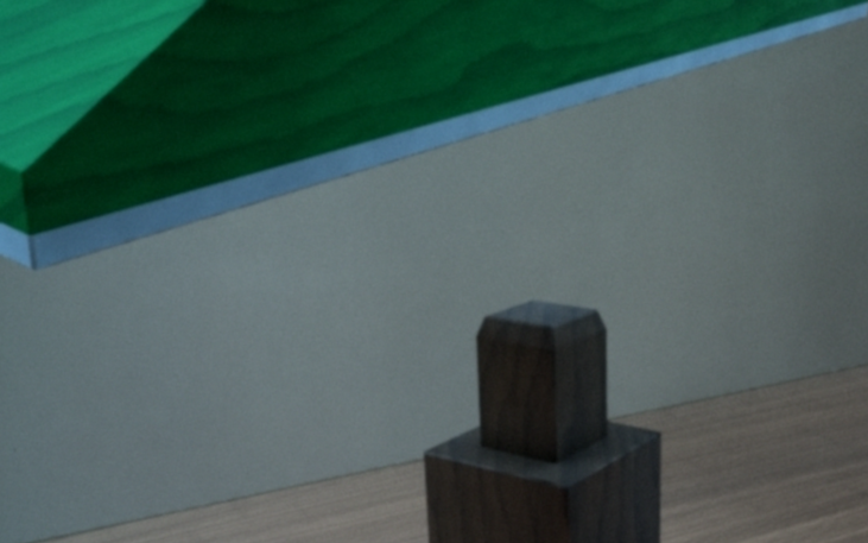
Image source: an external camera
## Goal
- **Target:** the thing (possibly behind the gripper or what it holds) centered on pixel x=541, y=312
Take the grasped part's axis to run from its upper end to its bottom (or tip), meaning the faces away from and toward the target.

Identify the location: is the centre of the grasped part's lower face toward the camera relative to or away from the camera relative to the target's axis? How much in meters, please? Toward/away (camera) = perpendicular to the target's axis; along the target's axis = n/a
Away, 0.0006 m
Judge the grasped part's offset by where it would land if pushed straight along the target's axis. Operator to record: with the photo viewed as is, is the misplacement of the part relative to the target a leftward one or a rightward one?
Rightward
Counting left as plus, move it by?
1.6 mm
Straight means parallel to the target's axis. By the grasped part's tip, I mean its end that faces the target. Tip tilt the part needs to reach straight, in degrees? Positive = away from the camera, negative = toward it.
-12°
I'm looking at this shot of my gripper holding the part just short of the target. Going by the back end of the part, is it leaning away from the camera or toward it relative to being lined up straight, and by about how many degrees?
Toward the camera, 12°
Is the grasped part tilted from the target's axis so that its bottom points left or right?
Left
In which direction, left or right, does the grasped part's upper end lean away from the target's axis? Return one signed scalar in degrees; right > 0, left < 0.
6
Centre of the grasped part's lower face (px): (548, 68)
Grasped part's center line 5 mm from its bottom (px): (551, 31)
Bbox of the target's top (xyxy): [481, 298, 600, 327]
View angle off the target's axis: 76°
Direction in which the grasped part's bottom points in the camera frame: [-0.12, 0.87, 0.47]
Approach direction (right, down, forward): [0.00, 0.96, 0.30]
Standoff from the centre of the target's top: 0.0345 m
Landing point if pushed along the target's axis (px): (552, 311)
